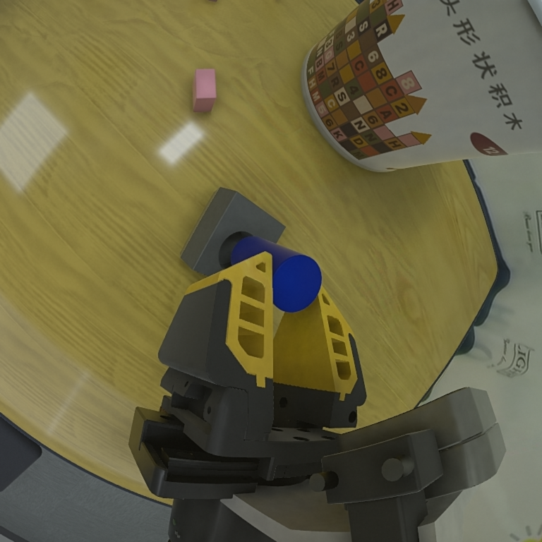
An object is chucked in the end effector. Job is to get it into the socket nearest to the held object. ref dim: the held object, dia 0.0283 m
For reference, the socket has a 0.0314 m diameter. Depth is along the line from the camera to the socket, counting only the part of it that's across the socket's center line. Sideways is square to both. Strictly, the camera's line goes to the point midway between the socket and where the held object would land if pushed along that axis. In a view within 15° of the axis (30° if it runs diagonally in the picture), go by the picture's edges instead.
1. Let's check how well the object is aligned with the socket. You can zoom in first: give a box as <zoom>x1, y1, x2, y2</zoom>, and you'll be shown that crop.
<zoom>210, 170, 390, 350</zoom>
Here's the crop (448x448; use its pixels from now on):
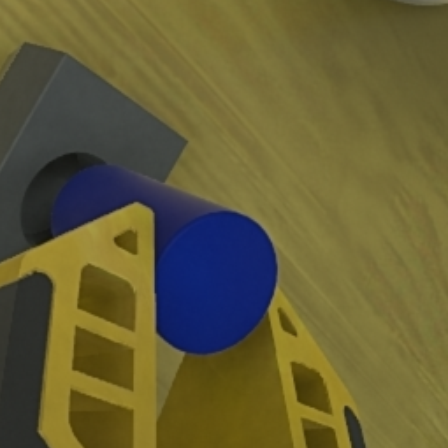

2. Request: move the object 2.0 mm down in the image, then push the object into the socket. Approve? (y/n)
No. Swing the object's rear end 13° farther from the camera, pivoting on its leading end. Then make that move, and slide it straight in.

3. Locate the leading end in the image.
[101, 217]

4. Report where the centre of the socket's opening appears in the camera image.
[71, 207]

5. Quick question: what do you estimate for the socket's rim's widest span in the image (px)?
114 px

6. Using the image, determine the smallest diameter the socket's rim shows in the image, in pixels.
91 px

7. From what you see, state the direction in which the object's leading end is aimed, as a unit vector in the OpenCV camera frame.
[-0.44, -0.26, 0.86]

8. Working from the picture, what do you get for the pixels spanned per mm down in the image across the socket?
3.6

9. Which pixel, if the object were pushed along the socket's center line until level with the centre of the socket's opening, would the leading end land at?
[75, 201]

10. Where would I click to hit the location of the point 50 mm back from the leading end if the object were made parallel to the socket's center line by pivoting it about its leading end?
[231, 297]

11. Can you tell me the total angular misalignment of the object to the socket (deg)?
13°
